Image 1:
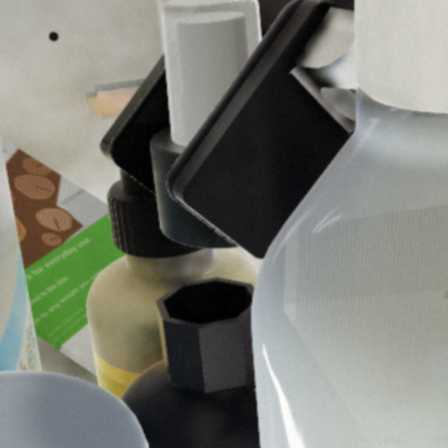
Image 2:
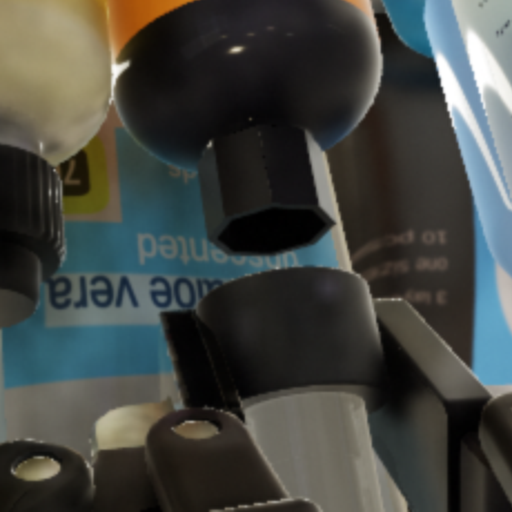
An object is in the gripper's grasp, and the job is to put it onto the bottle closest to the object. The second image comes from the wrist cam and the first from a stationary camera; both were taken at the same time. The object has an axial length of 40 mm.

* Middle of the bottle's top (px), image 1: (208, 301)
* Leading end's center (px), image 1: (227, 221)
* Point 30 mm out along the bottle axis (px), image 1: (193, 149)
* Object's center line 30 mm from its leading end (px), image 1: (214, 60)
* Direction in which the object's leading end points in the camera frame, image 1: [0.10, 0.89, 0.44]
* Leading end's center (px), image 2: (280, 298)
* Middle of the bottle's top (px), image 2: (271, 231)
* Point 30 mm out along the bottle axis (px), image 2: (303, 413)
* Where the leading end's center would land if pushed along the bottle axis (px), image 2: (265, 214)
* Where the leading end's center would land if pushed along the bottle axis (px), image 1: (233, 288)
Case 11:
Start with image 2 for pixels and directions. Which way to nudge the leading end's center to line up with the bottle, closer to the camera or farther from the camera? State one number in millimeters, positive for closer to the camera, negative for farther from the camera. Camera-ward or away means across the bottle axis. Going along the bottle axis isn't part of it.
-6.8
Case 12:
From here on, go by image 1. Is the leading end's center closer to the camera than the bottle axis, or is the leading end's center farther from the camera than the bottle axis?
Farther
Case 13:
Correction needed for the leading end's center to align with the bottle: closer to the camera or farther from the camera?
Closer
